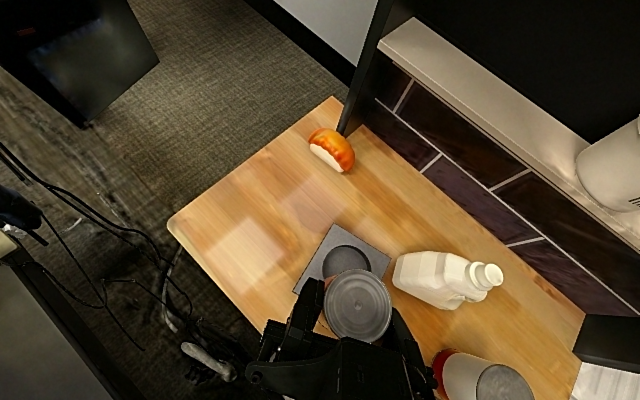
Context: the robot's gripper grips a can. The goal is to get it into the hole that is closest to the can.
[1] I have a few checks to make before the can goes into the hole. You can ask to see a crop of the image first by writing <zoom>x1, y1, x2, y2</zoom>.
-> <zoom>240, 180, 430, 370</zoom>
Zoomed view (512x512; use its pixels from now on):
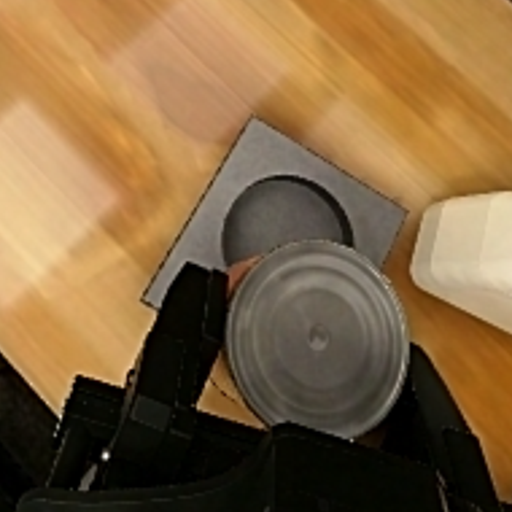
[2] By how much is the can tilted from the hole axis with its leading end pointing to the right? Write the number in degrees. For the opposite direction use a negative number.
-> 0
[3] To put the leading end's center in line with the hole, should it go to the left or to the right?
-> Right
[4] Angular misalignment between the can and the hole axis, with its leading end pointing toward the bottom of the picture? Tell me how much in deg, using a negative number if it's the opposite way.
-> 0
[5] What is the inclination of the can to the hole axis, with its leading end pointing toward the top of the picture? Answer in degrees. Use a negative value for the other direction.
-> 0
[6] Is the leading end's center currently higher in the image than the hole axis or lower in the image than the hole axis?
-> Lower
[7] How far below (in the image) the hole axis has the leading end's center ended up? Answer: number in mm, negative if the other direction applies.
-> 27.9
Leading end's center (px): [263, 330]
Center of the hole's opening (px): [288, 242]
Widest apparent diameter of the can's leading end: 151 px
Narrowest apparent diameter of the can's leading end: 135 px
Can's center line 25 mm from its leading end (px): [282, 333]
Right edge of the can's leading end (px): [330, 330]
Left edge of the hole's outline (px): [221, 241]
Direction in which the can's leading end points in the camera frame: [-0.15, 0.36, 0.92]
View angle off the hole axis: 15°
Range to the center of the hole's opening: 24.1 cm
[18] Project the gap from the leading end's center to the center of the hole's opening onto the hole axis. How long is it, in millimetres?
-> Unclear from nearly end-on: probably 0 to 24 mm. A side view would settle it.
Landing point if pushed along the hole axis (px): [255, 329]
